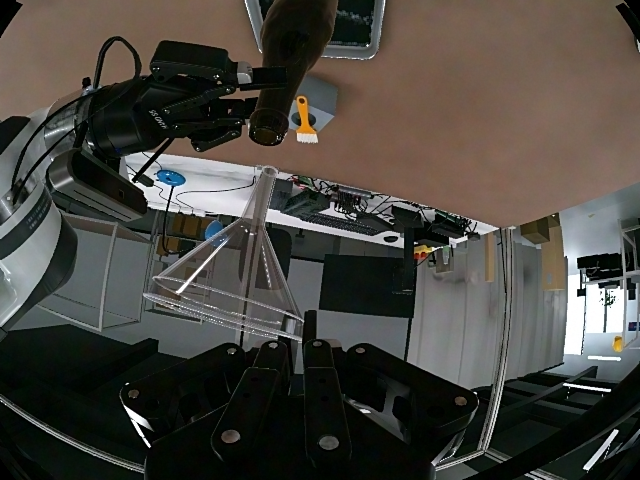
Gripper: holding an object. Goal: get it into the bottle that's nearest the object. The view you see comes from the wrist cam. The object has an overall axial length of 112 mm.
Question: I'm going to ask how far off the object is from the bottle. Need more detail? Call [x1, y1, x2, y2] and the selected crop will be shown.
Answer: [220, 110, 340, 230]
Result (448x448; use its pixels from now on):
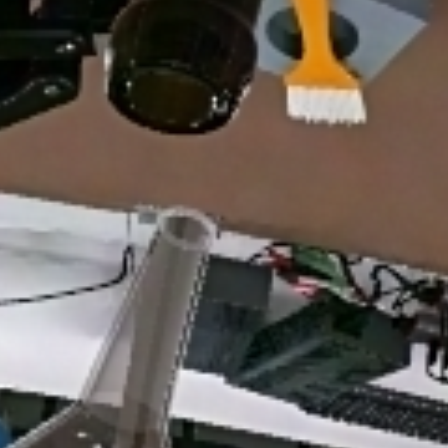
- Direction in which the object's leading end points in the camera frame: [0.18, -0.89, 0.41]
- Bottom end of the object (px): (187, 225)

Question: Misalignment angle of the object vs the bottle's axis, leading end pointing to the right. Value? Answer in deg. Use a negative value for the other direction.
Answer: 7

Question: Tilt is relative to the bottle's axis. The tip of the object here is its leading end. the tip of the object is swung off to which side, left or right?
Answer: right

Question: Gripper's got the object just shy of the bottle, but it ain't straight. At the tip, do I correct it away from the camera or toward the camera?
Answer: Toward

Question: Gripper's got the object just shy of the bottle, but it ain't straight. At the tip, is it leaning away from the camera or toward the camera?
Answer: Away

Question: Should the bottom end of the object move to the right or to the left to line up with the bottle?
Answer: Left
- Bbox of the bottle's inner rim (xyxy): [124, 73, 216, 126]
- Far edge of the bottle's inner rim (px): (165, 124)

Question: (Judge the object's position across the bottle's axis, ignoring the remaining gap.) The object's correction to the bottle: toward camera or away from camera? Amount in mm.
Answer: Away from camera, 5 mm.
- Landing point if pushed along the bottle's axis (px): (215, 97)
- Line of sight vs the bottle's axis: 57°
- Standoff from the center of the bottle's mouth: 31 mm
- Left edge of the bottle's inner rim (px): (124, 92)
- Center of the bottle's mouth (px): (169, 101)
